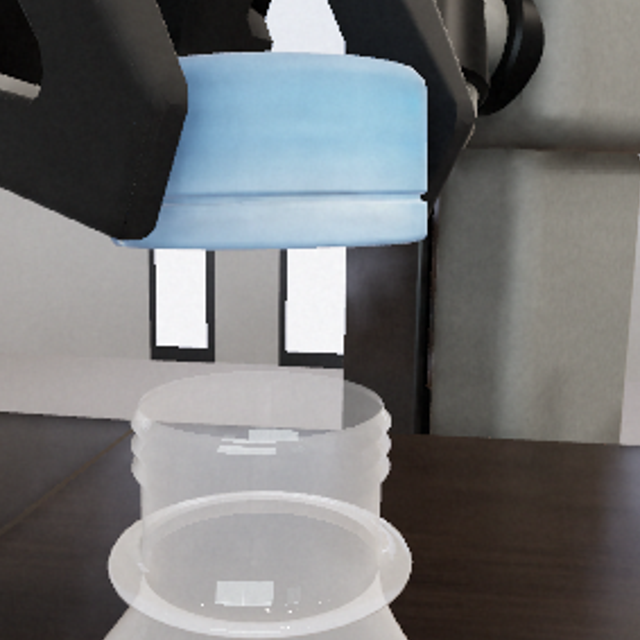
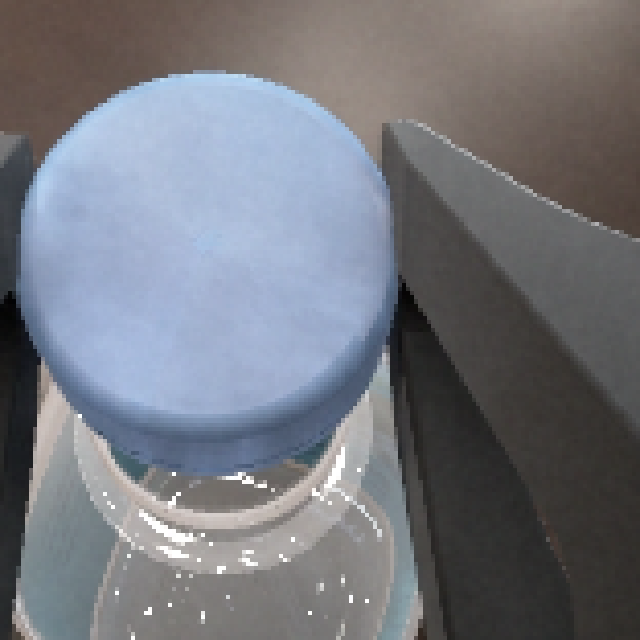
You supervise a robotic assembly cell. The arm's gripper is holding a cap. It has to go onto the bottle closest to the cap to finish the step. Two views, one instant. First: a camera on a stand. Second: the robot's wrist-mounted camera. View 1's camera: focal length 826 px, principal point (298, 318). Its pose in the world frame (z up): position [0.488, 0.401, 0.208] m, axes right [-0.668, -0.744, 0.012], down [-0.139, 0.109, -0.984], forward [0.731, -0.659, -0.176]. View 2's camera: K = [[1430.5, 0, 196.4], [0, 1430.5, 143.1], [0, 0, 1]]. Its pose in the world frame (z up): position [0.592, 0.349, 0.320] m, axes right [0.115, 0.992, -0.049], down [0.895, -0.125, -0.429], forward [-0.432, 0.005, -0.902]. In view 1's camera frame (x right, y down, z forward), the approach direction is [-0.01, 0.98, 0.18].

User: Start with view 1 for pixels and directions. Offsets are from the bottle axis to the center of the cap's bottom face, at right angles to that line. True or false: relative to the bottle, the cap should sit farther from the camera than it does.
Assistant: True
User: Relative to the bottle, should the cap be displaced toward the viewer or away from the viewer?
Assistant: Away from the viewer
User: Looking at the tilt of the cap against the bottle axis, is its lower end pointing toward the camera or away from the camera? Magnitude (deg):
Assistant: toward, 2°
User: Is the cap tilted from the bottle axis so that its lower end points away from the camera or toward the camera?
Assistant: toward
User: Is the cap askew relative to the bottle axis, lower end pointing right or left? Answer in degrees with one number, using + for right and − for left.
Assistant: 2
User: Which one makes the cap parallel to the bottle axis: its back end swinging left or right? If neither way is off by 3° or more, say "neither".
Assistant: neither
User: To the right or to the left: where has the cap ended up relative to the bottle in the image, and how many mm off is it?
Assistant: To the right, 1 mm
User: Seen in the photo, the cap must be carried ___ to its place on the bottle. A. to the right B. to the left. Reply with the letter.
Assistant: B
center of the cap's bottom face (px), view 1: (270, 241)
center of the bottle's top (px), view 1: (261, 406)
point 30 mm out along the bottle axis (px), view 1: (262, 110)
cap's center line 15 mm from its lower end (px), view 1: (266, 85)
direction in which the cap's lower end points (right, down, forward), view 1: [0.02, 0.99, 0.14]
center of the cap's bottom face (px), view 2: (213, 300)
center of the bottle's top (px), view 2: (216, 378)
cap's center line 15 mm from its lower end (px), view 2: (206, 245)
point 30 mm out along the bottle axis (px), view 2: (202, 271)
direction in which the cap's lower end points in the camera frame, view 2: [0.05, 0.39, 0.92]
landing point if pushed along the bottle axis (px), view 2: (220, 358)
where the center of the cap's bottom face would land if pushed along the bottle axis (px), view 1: (269, 411)
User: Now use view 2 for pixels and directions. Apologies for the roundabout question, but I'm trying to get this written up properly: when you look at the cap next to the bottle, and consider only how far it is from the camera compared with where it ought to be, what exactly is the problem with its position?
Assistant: It's too far from the camera
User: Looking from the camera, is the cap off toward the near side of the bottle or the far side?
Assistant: Far side
